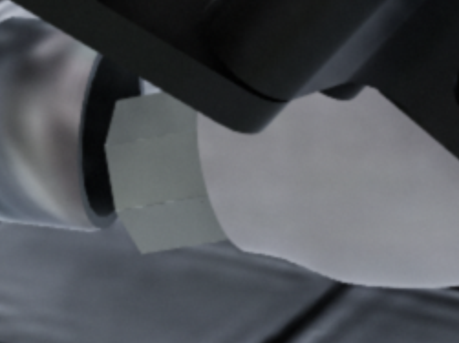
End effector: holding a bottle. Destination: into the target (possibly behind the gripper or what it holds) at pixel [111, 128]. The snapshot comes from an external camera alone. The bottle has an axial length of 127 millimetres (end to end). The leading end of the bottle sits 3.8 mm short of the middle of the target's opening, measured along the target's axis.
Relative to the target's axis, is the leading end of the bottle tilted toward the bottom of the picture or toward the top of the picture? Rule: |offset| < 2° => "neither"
Down

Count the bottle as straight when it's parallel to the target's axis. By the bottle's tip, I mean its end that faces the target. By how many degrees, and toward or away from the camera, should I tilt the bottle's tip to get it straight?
7 degrees, toward the camera.

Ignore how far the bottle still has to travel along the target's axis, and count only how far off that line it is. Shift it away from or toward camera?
Toward

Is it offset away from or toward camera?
Away

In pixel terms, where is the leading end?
[140, 176]

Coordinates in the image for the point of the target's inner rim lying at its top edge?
[120, 40]

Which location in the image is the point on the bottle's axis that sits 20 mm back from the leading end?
[294, 147]

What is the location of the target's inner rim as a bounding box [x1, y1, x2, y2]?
[82, 41, 138, 217]

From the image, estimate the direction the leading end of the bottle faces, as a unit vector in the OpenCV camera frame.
[-0.91, 0.19, 0.36]

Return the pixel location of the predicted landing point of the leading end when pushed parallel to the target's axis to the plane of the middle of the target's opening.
[111, 172]

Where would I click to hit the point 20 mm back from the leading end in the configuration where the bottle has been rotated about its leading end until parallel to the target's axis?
[301, 193]
